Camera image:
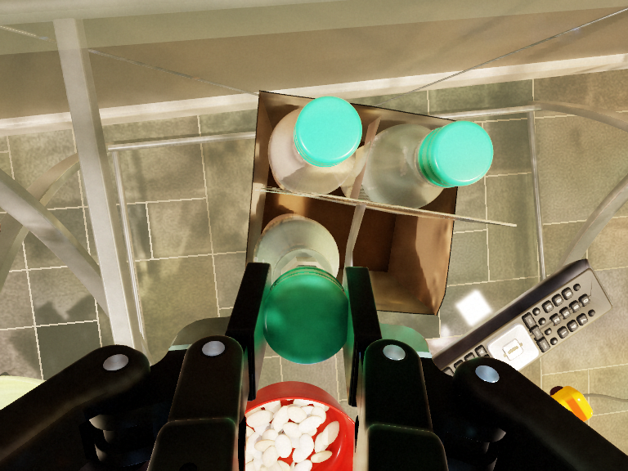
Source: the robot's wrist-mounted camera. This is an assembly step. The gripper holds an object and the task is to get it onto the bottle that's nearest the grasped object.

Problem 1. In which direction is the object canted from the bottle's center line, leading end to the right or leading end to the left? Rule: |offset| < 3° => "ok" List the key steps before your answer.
Leading end at [306, 306]
10 mm back along its center line: [306, 314]
If it were straight, that would be at [309, 315]
The difference has a component of 2.8 px to the left
At about 3.41 px/mm, that's 2.8 / 3.41 = 0.8 mm
Its tail end leans asin(0.8 / 10) = 5° that way, so its leading end points to the right
So: Right

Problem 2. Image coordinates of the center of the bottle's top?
[305, 285]

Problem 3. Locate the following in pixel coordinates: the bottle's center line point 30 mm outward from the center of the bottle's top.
[313, 305]

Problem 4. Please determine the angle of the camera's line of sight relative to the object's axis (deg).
14

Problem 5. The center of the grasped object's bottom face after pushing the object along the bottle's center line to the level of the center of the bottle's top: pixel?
[300, 285]
